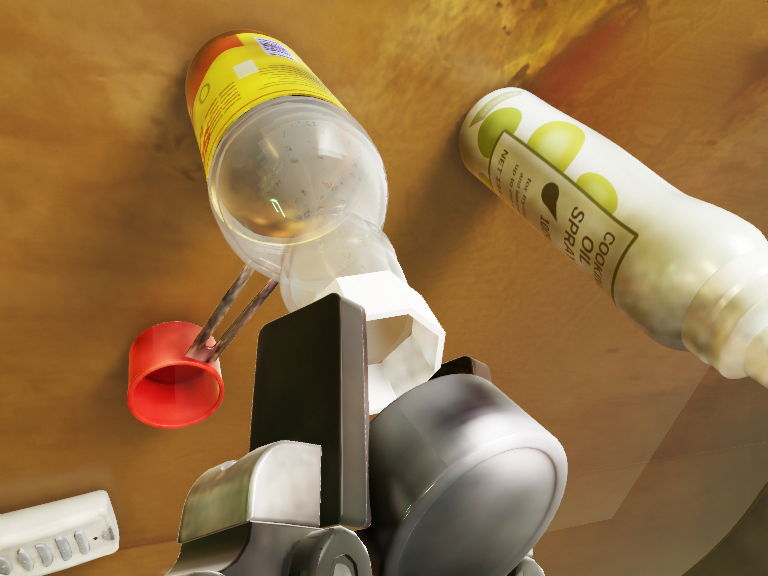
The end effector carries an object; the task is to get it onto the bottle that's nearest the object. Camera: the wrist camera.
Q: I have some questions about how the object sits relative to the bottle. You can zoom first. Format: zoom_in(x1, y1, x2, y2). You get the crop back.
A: zoom_in(200, 156, 620, 576)
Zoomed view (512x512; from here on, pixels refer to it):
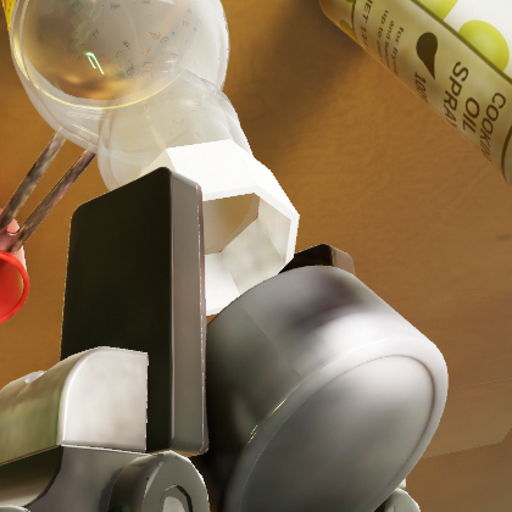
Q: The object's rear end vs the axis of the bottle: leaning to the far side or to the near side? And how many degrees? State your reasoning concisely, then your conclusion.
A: Leading end at (271, 367)
10 mm back along its center line: (312, 416)
If it were straight, that would be at (299, 426)
The difference has a component of 1.6 px to the near side
At about 3.95 px/mm, that's 1.6 / 3.95 = 0.4 mm
Its rear end leans asin(0.4 / 10) = 2° that way, so its leading end points to the far side
=> Near side, 2 deg
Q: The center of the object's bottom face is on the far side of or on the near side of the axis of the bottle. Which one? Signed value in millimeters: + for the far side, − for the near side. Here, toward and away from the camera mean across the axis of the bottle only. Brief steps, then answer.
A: Leading end at (271, 367), bottle at (219, 256)
Gap along the axis ≈ 24.3 mm
Pushed straight on, it lands at (219, 255)
Its miss has a component of 0.7 px to the near side
Scale that way ≈ 4.08 px/mm
Offset = 0.7 / 4.08 = 0.2 mm
=> -0.2
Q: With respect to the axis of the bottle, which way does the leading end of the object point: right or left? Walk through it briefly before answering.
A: Leading end at (271, 367)
10 mm back along its center line: (312, 416)
If it were straight, that would be at (299, 426)
The difference has a component of 16.0 px right
At about 7.54 px/mm, that's 16.0 / 7.54 = 2.1 mm
Its rear end leans asin(2.1 / 10) = 12° that way, so its leading end points left
=> Left
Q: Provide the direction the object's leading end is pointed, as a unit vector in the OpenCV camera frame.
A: [-0.49, -0.43, 0.76]
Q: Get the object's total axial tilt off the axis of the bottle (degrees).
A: 12 deg
